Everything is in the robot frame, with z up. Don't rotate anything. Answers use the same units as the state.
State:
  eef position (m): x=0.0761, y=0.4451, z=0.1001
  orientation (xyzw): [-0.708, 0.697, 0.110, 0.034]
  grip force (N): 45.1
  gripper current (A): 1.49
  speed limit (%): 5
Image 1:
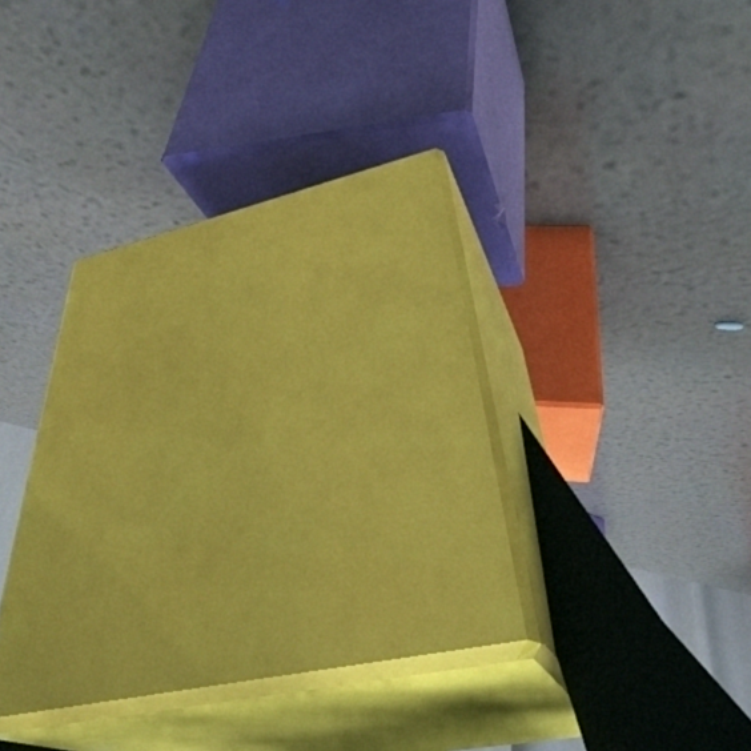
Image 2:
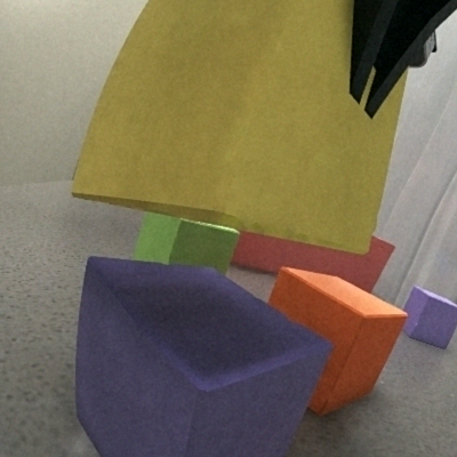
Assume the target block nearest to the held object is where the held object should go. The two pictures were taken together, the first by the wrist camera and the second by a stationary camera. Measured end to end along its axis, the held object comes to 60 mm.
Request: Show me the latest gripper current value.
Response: 1.49 A

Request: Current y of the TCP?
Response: 0.4451

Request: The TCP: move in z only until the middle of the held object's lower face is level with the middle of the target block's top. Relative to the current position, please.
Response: x=0.0000, y=0.0000, z=-0.0203
